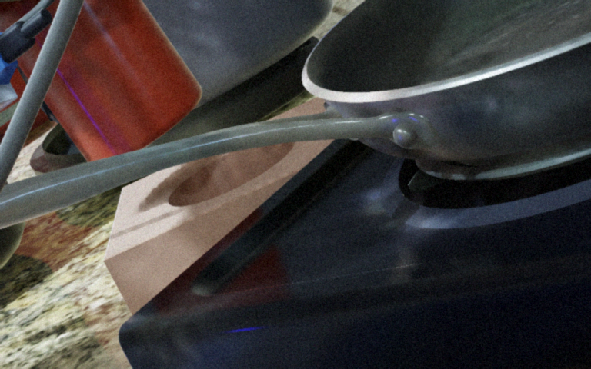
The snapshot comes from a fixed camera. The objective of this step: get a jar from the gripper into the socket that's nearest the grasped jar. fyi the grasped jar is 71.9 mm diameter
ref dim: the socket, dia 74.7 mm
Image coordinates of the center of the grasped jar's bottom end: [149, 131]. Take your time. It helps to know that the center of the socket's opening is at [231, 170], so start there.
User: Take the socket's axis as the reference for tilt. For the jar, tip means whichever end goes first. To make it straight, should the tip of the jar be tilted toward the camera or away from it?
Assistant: The tip should be tilted 2° away from the camera.
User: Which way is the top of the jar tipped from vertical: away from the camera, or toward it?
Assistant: away
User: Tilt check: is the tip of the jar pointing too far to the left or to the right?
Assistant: right
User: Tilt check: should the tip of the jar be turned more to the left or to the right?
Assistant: left
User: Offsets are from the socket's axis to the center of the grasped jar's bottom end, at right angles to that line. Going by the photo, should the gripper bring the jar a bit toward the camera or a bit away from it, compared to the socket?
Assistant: A bit toward the camera, 10.5 mm.
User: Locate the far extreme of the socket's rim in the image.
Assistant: [223, 156]
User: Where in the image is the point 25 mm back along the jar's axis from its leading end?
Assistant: [122, 93]
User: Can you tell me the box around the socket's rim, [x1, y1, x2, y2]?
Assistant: [168, 136, 294, 206]
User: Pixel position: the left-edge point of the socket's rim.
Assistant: [168, 202]
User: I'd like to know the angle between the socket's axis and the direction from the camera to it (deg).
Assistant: 76
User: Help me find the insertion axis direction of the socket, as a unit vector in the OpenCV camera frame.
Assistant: [0.43, 0.86, 0.26]
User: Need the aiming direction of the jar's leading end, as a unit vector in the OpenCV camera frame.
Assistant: [0.55, 0.80, 0.24]
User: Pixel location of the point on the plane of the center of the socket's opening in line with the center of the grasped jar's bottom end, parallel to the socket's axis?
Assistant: [180, 191]
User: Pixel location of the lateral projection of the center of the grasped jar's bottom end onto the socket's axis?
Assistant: [200, 110]
